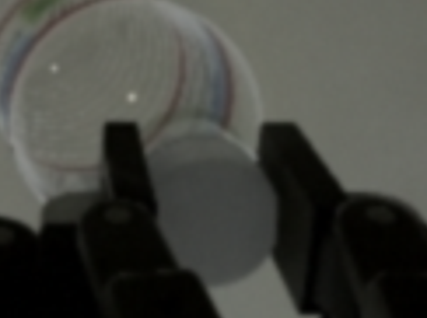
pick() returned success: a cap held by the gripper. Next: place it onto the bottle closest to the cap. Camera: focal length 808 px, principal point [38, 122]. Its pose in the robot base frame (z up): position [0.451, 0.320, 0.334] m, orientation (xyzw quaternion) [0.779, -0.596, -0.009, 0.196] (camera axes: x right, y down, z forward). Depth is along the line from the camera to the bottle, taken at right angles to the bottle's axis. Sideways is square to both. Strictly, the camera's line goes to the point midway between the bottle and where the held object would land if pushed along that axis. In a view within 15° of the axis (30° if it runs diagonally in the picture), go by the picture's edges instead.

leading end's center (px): [195, 197]
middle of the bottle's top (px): [185, 171]
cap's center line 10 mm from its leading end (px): [204, 216]
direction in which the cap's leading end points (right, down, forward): [0.01, -0.29, 0.96]
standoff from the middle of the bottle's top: 11.9 mm
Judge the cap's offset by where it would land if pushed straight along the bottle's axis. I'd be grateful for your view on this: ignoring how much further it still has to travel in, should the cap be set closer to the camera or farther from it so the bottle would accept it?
farther
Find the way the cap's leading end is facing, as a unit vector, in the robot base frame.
[0.03, -0.23, -0.97]
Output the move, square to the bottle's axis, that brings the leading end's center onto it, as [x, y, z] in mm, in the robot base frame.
[1.5, -2.4, 0.0]
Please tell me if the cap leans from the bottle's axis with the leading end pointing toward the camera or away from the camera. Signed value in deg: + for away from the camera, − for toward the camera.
+11
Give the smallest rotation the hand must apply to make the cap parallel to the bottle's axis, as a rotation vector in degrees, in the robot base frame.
[13, 2, 0]
